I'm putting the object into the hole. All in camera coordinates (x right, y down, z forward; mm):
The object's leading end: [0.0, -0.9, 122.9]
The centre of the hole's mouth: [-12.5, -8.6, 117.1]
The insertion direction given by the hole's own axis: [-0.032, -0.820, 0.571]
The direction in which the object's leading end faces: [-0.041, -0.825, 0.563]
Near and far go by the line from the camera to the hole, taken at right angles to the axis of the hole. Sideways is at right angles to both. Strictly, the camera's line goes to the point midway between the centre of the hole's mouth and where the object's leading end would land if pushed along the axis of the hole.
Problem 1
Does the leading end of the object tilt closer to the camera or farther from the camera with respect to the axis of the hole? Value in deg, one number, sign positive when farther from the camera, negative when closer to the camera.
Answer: -0.5

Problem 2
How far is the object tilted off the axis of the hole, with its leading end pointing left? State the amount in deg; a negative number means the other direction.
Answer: +0.6

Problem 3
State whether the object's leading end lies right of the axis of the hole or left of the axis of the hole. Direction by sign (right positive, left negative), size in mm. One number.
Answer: +12.8

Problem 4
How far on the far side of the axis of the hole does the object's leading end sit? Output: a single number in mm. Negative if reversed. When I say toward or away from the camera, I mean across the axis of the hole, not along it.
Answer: +8.6
